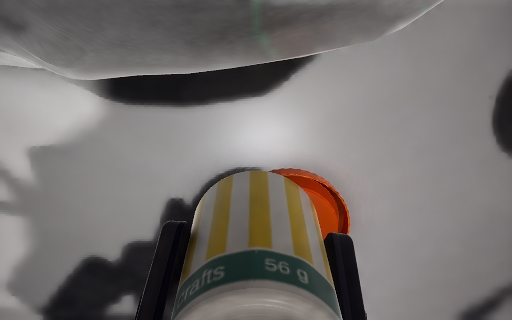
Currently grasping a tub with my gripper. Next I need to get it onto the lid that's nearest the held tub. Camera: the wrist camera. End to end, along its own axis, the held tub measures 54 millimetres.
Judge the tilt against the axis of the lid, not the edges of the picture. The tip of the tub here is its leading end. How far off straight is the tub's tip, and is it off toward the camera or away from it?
7°, away from the camera
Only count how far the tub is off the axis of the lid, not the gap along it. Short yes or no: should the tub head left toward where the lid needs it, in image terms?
No
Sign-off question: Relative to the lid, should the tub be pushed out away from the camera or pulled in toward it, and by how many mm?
Out away from the camera, 8 mm
